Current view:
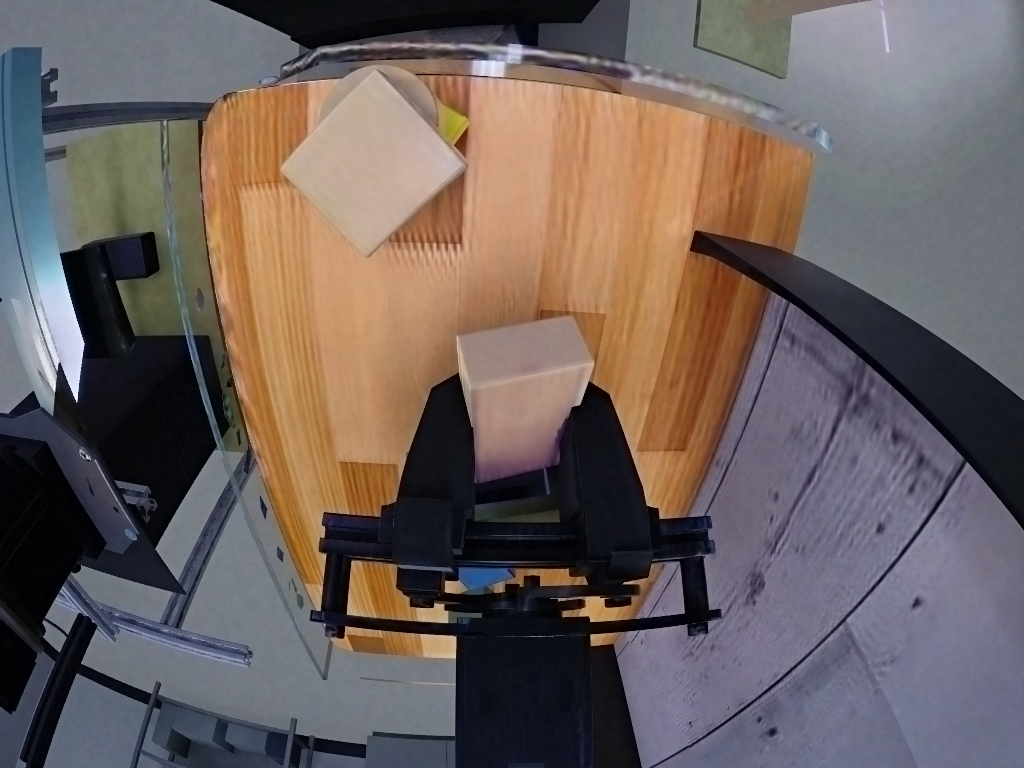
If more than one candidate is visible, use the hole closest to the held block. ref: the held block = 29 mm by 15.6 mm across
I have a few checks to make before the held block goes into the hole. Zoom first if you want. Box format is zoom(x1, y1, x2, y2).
zoom(360, 320, 640, 600)
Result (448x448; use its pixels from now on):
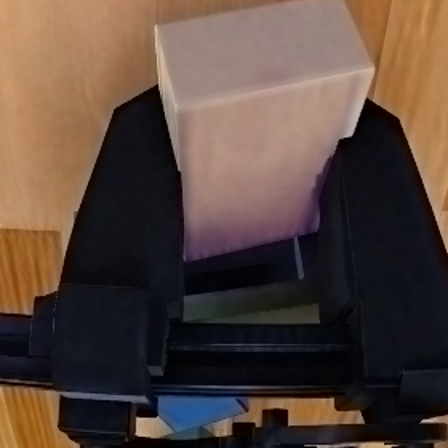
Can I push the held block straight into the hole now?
Not yet. Tilt the held block's rear end 8° to the left, pivoting on its leading end. Twist it 8° clockwise, as seen from its rear end. Move the held block 4.8 mm to the left and 4.5 mm nearer to the camera. Then guide it straight in.
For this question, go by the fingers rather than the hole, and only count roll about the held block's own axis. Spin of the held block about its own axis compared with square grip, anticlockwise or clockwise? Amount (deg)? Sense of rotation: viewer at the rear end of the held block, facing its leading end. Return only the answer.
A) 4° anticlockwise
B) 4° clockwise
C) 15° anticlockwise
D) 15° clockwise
C
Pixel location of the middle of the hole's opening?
(229, 252)
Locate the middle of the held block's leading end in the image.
(242, 216)
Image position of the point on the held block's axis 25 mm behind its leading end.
(249, 161)
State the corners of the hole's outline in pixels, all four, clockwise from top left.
(158, 227), (292, 207), (304, 278), (164, 298)
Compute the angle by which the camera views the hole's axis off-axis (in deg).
21°
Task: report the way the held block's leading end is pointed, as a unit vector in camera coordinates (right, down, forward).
[-0.05, 0.54, 0.84]
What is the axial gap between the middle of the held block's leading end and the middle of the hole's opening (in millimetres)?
7.1 mm
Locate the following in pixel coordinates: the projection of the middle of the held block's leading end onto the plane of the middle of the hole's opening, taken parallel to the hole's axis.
(245, 228)
